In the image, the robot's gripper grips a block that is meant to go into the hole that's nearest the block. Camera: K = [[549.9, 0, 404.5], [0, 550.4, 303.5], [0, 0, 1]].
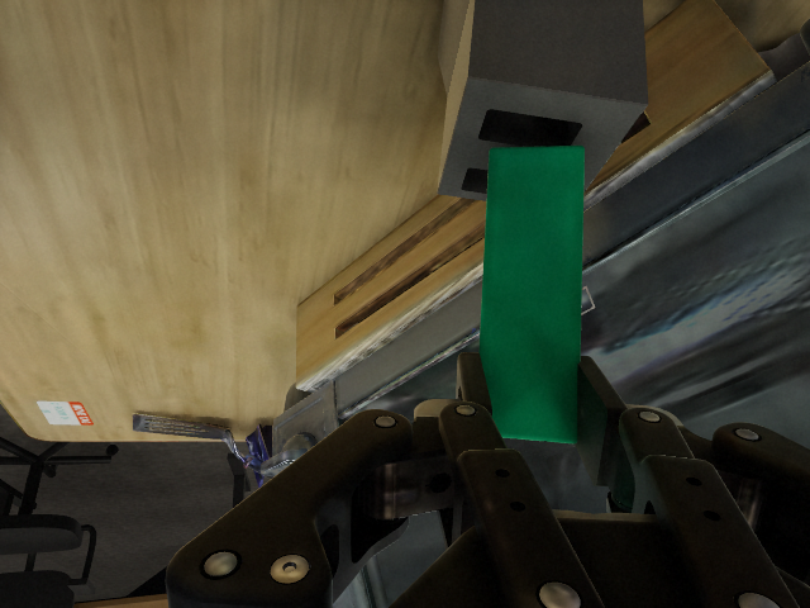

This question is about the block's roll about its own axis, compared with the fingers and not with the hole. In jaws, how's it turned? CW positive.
-11°
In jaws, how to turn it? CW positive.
+11°
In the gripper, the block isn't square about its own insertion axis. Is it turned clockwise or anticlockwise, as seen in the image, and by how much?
anticlockwise, 11°
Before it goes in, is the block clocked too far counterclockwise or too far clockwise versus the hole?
counterclockwise
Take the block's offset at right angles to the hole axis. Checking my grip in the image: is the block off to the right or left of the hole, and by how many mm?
Right, 2 mm
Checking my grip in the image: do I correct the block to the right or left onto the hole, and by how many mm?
Left, 2 mm
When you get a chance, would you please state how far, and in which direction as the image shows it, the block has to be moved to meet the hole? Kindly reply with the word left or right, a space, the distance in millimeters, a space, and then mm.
left 2 mm
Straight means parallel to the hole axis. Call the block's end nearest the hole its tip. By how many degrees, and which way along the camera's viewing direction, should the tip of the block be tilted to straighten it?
12° away from the camera
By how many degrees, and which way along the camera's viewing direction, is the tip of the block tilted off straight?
12° toward the camera
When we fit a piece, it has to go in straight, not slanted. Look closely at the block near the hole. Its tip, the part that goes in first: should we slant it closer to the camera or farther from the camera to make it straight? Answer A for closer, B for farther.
B
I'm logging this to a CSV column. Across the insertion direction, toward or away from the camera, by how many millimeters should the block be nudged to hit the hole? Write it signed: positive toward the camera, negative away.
4
